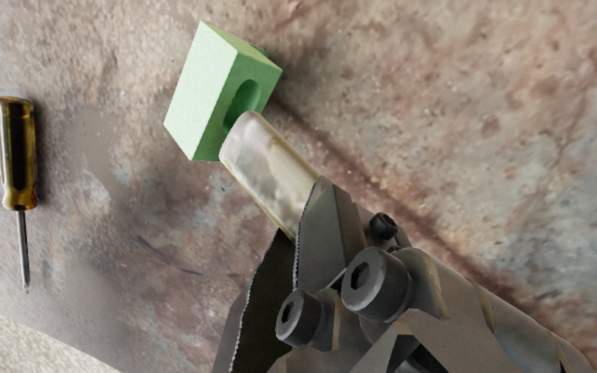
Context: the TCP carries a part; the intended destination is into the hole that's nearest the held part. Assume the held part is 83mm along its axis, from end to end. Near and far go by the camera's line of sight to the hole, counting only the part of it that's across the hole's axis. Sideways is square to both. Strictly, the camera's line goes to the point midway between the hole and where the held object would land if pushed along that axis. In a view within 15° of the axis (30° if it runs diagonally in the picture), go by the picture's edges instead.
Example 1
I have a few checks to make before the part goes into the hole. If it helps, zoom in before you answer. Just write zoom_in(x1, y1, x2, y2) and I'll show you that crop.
zoom_in(160, 40, 350, 230)
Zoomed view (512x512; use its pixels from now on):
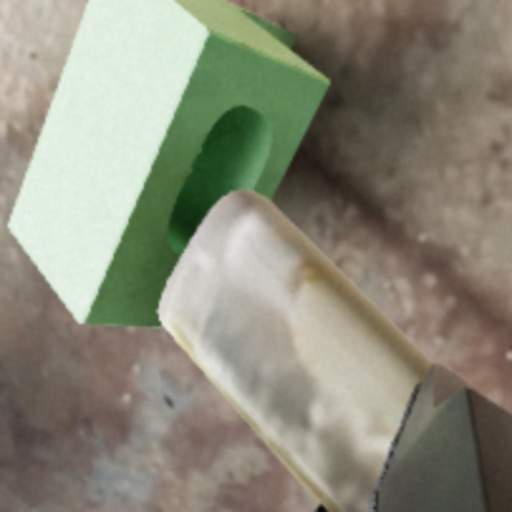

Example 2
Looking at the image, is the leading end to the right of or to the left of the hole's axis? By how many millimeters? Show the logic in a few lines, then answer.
Leading end at (206,257), hole at (220,186)
Gap along the axis ≈ 11.9 mm
Pushed straight in, it lands at (165,212)
Its miss has a component of 57.3 px to the left
Scale that way ≈ 6.63 px/mm
Offset = 57.3 / 6.63 = 8.6 mm
So: left, 8.6 mm

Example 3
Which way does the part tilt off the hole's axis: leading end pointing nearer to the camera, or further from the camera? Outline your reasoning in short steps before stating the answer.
If it were straight, the part would be seen about 47° from end-on
It's seen about 55° from end-on
Its tail end leans 55 - 47 = 8° further from the camera, so its leading end points nearer to the camera
So: nearer

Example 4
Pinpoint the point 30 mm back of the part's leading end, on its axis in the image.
(342,399)

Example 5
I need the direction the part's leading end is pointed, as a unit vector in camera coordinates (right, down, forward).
[-0.65, -0.67, 0.35]

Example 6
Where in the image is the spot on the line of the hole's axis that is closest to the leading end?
(262,228)
